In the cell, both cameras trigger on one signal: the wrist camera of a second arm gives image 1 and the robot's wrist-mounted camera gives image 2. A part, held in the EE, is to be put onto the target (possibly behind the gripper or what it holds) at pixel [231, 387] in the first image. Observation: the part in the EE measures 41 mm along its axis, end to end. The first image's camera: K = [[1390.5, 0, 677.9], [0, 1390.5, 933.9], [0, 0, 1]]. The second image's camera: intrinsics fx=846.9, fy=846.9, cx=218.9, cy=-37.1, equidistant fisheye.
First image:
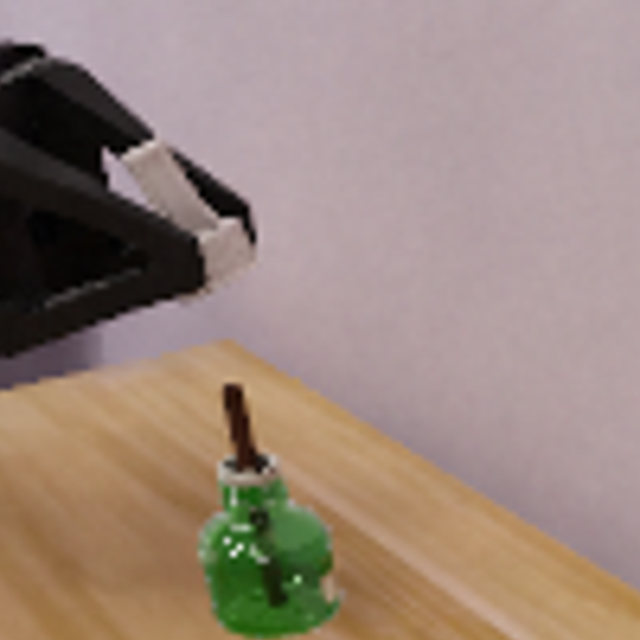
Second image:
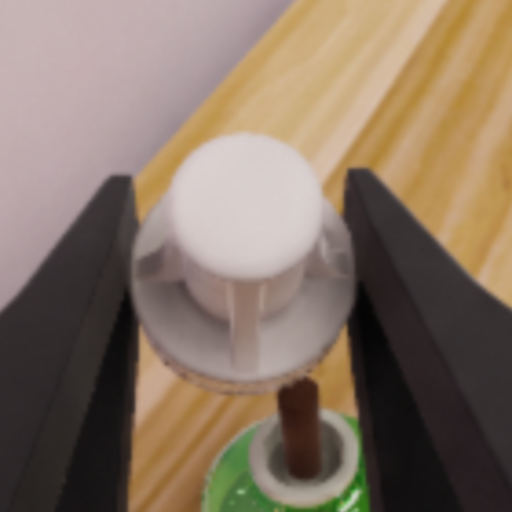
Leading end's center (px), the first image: (221, 281)
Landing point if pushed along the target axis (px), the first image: (242, 380)
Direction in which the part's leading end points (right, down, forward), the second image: [0.02, 0.56, 0.83]
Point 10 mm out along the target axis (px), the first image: (224, 356)
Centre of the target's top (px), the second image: (297, 392)
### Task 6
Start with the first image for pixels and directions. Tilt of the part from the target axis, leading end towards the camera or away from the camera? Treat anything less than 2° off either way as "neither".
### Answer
Towards
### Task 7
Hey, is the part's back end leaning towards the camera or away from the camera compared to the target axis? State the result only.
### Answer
Away
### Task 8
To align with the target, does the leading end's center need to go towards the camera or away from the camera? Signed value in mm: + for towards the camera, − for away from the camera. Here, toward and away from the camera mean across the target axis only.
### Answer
+5
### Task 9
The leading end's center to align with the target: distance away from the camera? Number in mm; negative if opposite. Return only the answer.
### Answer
-5
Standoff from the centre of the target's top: 31 mm
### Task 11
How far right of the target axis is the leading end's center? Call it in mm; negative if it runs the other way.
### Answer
+4
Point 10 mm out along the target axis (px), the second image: (294, 363)
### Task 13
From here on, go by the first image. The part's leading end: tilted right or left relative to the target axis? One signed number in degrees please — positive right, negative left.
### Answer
+21.0
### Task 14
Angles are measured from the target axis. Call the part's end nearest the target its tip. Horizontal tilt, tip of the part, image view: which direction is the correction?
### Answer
Left
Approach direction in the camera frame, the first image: [0.01, 0.75, 0.66]
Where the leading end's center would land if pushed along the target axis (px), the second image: (259, 393)
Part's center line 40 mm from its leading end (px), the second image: (245, 204)
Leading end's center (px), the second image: (242, 292)
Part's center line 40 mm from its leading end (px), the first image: (144, 151)
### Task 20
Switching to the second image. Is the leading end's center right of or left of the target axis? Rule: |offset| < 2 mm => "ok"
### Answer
Left
